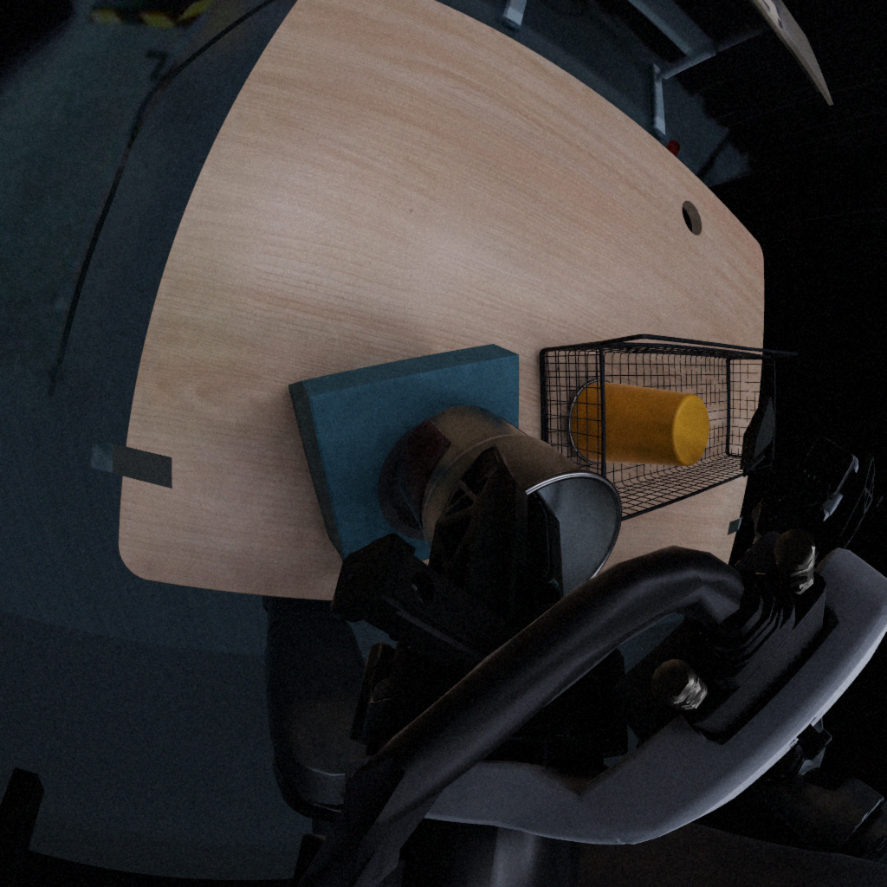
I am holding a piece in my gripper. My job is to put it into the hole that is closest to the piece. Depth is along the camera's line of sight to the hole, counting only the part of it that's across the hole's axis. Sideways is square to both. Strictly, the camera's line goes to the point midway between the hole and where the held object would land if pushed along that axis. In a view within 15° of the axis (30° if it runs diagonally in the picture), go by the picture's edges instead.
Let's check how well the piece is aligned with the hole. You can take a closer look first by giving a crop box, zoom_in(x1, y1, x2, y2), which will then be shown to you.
zoom_in(280, 340, 570, 630)
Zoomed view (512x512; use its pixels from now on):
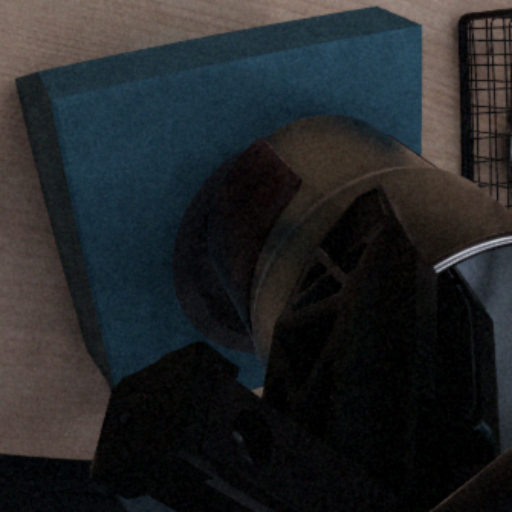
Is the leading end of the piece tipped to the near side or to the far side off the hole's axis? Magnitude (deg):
0 degrees
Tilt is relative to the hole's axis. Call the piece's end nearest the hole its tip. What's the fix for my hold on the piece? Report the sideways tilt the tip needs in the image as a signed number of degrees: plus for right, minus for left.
-2°
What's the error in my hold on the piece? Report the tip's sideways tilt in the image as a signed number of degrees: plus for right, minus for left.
2°
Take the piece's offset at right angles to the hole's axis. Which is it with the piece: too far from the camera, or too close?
Too close to the camera, 21 mm.
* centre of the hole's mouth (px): [295, 247]
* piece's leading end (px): [311, 213]
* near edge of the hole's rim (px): [231, 181]
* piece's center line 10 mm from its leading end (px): [325, 229]
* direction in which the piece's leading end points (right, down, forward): [-0.39, -0.43, 0.82]
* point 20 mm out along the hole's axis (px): [322, 277]
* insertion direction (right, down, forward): [-0.41, -0.40, 0.82]
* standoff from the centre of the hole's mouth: 19 mm
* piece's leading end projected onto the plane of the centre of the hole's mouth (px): [284, 187]
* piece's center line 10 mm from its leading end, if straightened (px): [326, 228]
